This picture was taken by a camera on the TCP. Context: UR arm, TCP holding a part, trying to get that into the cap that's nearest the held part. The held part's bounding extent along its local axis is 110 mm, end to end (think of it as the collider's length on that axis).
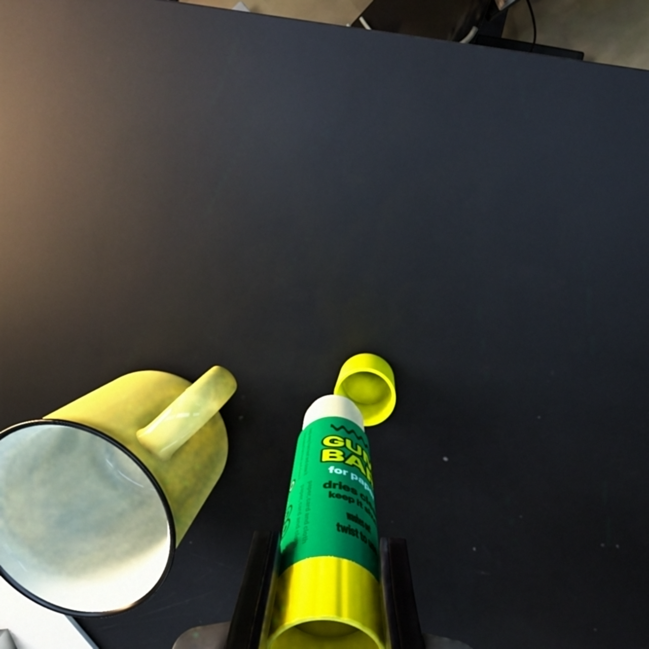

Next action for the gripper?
Tilt the part's rear end 6° left and 5° closer to the camera, pivoting on its leading end. Move the part 12.4 mm right and 5.9 mm closer to the camera. Then push it straight in.

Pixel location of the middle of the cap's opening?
(364, 397)

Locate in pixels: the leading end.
(333, 418)

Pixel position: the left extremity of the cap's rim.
(337, 391)

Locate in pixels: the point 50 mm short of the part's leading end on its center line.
(331, 490)

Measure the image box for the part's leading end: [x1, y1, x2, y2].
[307, 394, 360, 441]

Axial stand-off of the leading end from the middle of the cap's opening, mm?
18.4 mm

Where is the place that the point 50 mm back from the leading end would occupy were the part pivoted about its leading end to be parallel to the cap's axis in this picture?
(318, 475)

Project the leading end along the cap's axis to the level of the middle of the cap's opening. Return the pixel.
(338, 403)
